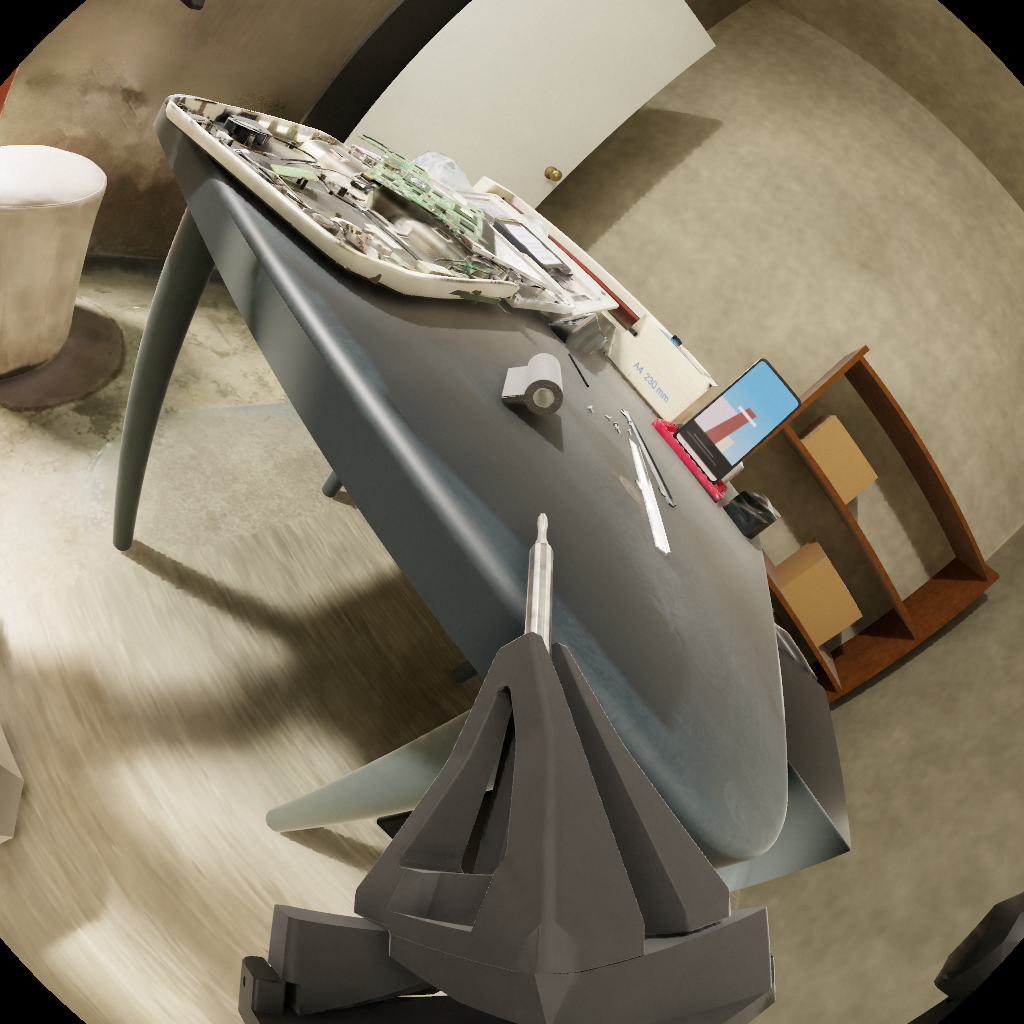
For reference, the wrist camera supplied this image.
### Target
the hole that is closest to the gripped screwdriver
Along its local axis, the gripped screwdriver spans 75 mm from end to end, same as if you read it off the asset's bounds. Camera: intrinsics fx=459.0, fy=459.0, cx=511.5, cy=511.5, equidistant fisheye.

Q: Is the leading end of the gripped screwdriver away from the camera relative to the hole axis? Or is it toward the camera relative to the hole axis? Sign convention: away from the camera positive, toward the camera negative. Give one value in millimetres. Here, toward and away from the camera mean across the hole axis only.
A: 6.4

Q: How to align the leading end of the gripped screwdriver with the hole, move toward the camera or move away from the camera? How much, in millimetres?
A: Toward, 6.4 mm

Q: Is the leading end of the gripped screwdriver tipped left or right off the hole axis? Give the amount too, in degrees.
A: Right, 1°

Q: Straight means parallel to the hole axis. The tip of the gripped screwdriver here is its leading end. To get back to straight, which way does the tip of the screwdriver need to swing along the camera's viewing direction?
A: Away from the camera

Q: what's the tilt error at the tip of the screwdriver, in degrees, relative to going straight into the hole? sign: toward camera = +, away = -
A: +12°
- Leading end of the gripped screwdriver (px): (542, 514)
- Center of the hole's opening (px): (543, 397)
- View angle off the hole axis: 21°
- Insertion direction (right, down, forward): [0.07, -0.57, 0.82]
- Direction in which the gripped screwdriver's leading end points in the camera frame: [0.07, -0.74, 0.67]
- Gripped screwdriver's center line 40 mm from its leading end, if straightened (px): (540, 605)
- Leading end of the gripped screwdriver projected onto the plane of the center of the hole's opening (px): (544, 410)
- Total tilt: 12°
